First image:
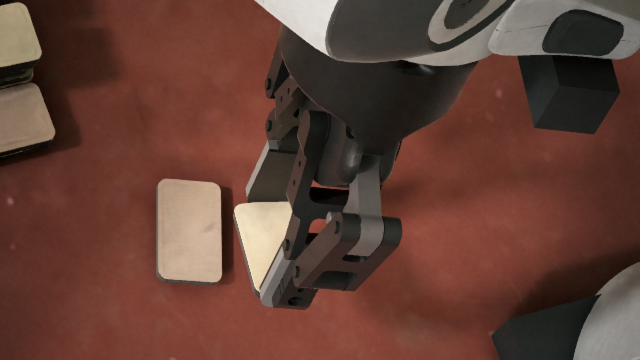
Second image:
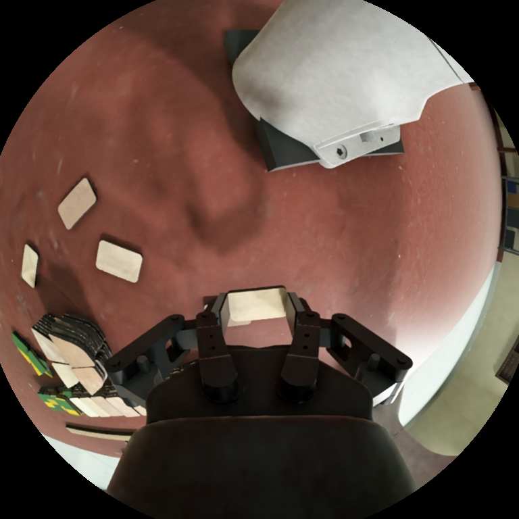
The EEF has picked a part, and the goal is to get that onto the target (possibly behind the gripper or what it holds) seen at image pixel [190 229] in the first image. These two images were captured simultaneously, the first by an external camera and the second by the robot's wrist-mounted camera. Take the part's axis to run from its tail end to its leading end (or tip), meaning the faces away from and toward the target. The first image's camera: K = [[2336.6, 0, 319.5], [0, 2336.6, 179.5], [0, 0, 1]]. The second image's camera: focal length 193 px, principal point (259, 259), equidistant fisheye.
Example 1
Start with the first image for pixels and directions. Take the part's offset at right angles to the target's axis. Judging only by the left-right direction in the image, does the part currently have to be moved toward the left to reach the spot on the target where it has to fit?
Yes
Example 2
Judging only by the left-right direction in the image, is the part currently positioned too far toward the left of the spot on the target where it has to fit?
No
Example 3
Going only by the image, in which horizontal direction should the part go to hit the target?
Leftward
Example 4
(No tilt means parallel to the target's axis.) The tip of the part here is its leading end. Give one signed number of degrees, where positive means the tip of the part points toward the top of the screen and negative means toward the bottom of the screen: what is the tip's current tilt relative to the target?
-15
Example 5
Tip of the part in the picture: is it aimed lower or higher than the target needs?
lower
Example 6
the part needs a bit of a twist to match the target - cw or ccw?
cw
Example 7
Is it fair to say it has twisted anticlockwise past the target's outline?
Yes
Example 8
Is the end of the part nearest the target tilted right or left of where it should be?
right
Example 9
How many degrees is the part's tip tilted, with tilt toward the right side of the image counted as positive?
7°
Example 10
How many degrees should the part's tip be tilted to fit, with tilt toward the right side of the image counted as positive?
-7°
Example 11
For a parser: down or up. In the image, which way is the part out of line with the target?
down
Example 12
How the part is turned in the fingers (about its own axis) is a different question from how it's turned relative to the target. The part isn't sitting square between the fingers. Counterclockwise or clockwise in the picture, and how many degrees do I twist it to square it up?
Clockwise, 6°
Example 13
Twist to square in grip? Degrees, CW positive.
+6°
